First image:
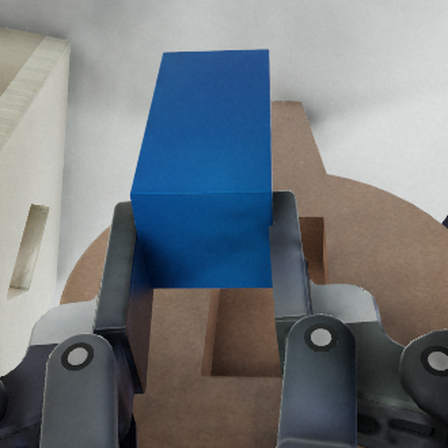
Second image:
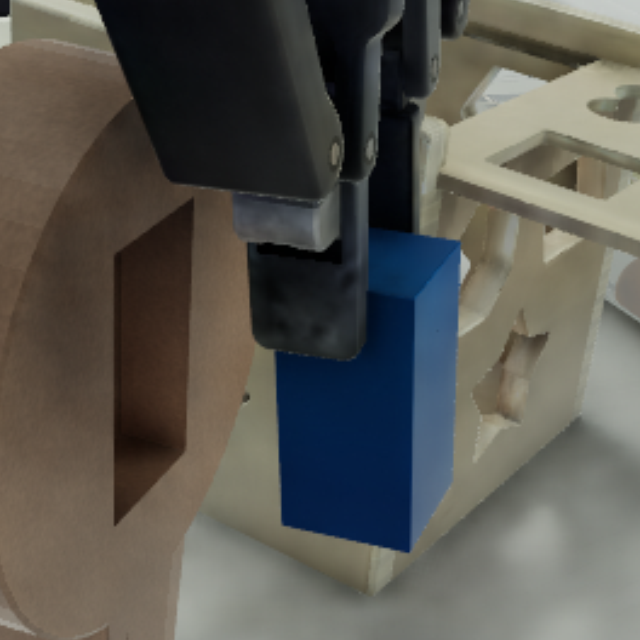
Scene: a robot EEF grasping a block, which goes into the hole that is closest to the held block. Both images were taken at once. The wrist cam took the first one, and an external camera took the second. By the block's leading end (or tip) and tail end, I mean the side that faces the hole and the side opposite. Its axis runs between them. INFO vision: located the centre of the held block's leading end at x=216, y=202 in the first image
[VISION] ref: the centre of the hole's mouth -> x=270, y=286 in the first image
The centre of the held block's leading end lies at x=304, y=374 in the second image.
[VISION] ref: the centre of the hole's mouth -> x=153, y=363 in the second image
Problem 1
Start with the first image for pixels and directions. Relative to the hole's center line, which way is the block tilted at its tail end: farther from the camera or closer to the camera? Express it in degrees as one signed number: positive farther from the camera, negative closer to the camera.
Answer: -5.6
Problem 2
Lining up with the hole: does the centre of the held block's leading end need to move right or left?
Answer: right
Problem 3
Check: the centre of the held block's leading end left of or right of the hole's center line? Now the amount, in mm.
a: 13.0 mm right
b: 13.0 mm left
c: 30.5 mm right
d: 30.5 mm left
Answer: b
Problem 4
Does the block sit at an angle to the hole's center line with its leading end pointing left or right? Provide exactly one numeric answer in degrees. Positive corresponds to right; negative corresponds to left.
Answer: -0.3
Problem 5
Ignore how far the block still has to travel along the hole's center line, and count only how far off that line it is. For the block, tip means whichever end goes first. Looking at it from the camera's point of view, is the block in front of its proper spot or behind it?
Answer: behind
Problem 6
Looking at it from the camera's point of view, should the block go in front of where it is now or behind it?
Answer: front
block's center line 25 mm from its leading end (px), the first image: x=210, y=125
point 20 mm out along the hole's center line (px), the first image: x=267, y=229
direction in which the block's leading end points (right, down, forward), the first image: [0.06, 0.80, 0.59]
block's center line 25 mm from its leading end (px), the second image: x=416, y=395
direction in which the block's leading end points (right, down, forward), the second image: [-0.95, -0.18, 0.27]
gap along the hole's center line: 28.3 mm
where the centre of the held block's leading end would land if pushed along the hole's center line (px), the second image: x=182, y=341
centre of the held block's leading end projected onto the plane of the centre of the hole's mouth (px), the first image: x=223, y=283
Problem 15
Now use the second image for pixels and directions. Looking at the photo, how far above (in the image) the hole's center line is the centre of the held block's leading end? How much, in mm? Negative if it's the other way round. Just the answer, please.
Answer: 6.0
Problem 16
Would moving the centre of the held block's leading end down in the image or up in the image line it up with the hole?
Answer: down
